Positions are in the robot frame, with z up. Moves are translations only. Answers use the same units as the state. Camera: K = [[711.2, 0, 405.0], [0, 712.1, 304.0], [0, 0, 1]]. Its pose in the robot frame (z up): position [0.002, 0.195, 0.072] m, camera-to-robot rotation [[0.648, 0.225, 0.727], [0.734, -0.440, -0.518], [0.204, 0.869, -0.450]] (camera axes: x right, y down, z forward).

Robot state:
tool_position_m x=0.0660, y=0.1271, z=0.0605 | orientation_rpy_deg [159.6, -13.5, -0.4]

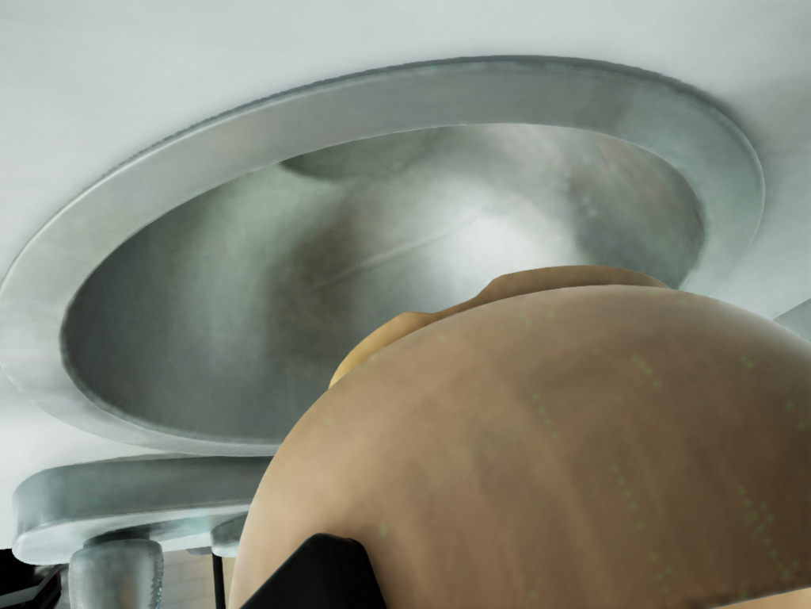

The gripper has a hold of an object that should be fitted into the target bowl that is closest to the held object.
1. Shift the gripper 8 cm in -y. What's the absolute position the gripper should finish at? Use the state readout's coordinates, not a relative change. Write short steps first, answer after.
Now at x=0.0660, y=0.1271, z=0.0605
Move by x=0.0000, y=-0.0800, z=0.0000
x: 0.0660 + 0.0000 = 0.0660
y: 0.1271 - 0.0800 = 0.0471
z: 0.0605 + 0.0000 = 0.0605
Answer: x=0.0660, y=0.0471, z=0.0605
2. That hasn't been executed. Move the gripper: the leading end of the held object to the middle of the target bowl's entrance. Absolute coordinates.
x=0.0649, y=0.1031, z=0.0404
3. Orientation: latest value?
[159.6, -13.5, -0.4]
